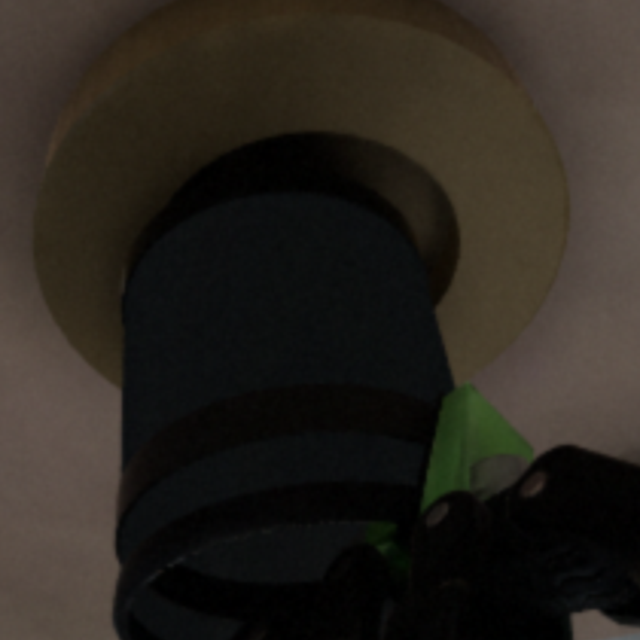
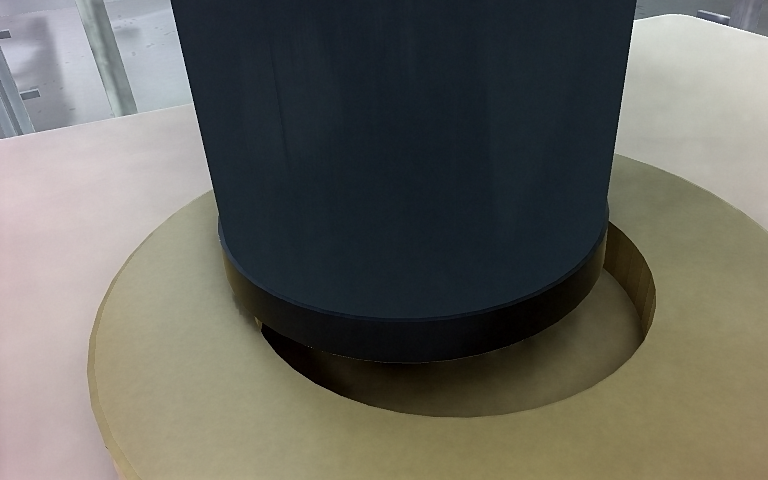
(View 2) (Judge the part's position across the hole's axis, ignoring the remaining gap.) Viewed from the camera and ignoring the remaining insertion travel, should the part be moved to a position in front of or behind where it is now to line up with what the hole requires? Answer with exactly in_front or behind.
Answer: in_front
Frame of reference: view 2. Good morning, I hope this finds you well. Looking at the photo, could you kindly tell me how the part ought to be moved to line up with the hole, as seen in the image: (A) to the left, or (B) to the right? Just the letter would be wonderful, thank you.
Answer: B
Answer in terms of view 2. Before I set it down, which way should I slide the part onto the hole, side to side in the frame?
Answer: Right
